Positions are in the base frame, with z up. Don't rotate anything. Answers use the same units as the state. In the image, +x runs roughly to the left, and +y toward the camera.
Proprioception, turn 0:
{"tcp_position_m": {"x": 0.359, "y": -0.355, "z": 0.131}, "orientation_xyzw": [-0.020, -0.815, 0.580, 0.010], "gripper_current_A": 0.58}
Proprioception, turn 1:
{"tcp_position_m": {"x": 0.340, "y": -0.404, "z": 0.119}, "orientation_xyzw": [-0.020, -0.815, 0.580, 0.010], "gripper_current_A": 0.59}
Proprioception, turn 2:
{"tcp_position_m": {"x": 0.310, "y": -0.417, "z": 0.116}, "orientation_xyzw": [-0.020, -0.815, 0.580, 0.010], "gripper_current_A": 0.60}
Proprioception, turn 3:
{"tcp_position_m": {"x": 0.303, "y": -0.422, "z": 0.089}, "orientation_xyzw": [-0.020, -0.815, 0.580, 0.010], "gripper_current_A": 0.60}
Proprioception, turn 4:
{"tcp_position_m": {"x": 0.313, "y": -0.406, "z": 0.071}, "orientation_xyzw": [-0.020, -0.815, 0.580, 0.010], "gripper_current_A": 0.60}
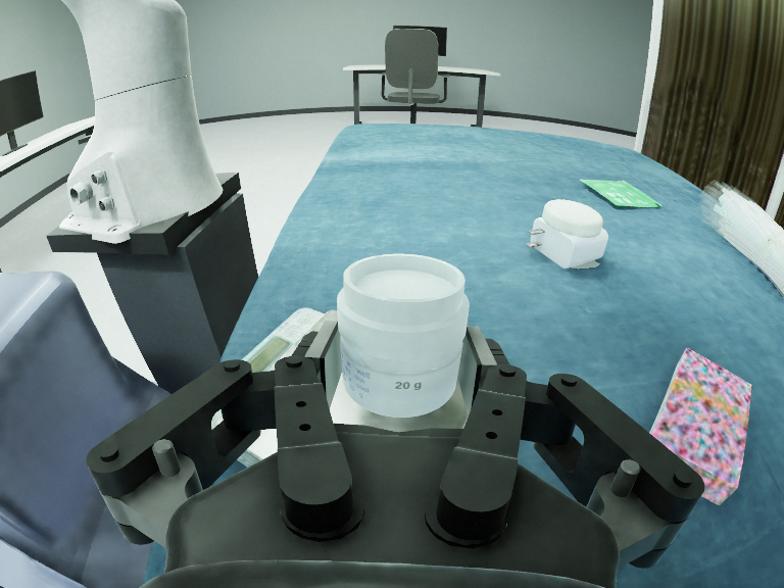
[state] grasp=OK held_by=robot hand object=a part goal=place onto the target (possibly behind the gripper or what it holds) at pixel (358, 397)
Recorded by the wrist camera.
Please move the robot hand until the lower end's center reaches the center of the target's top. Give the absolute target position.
{"x": 0.332, "y": -0.411, "z": 0.054}
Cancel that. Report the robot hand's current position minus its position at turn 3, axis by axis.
{"x": 0.010, "y": 0.016, "z": -0.018}
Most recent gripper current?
0.60 A
